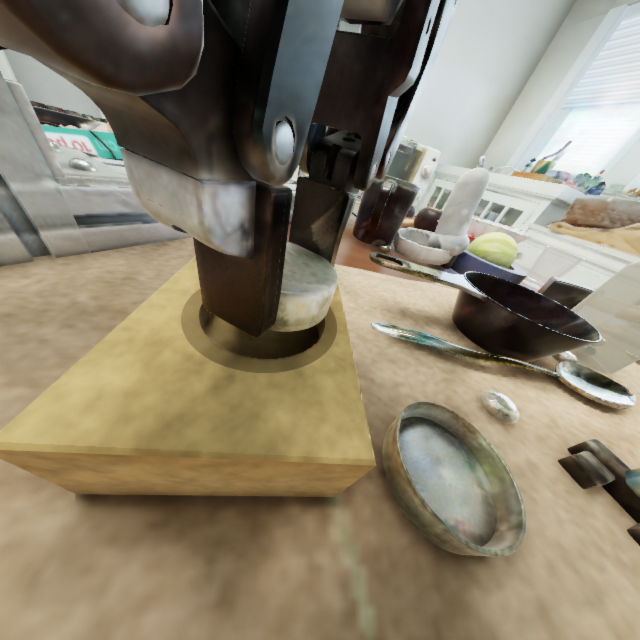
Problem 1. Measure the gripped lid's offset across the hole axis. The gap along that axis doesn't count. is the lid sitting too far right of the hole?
yes
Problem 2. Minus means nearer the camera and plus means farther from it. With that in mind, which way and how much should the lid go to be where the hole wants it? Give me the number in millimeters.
-6 mm
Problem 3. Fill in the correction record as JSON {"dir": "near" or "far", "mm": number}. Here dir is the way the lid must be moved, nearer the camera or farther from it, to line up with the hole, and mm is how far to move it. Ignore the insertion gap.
{"dir": "near", "mm": 6}
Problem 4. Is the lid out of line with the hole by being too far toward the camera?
No
